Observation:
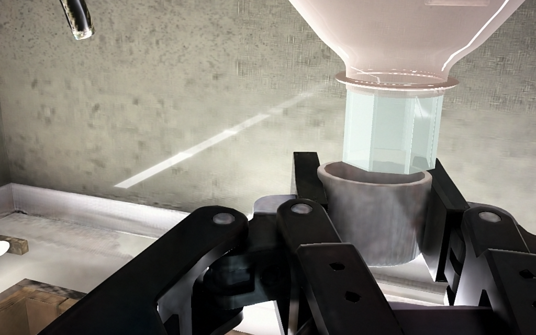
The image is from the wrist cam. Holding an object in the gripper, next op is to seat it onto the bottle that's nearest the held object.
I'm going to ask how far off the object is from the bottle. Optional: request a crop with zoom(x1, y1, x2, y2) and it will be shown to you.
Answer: zoom(230, 90, 450, 310)
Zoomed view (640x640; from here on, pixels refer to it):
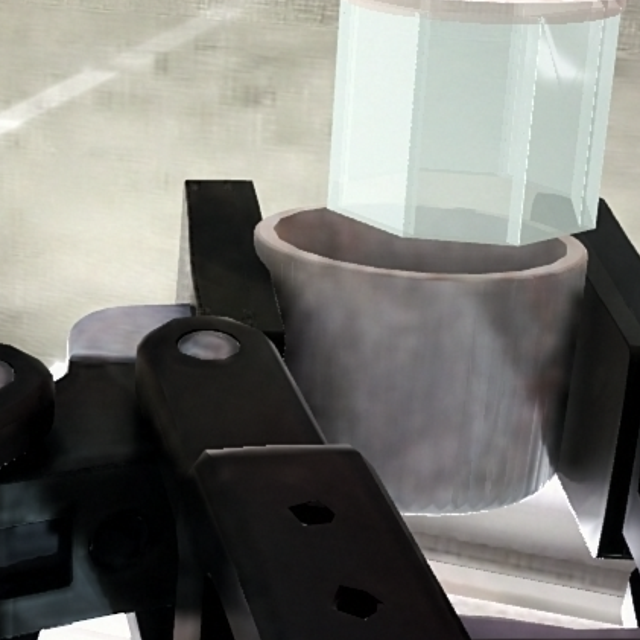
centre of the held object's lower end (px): (418, 234)
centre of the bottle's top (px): (457, 202)
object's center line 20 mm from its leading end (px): (401, 426)
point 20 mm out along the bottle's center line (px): (440, 390)
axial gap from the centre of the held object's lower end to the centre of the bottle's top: 3 mm
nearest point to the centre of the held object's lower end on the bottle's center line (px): (454, 230)
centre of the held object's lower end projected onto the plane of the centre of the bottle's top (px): (421, 206)
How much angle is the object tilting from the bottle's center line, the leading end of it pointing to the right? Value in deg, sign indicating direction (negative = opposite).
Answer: 0.4
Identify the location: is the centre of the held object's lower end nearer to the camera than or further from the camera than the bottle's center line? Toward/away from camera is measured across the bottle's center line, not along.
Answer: nearer
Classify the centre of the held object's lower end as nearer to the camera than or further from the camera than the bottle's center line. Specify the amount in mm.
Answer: nearer, 2 mm
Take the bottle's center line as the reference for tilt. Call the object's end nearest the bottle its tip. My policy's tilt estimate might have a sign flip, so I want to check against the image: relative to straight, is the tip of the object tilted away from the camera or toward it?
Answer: The tip is tilted away from the camera.
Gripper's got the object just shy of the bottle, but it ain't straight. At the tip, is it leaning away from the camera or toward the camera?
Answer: Away
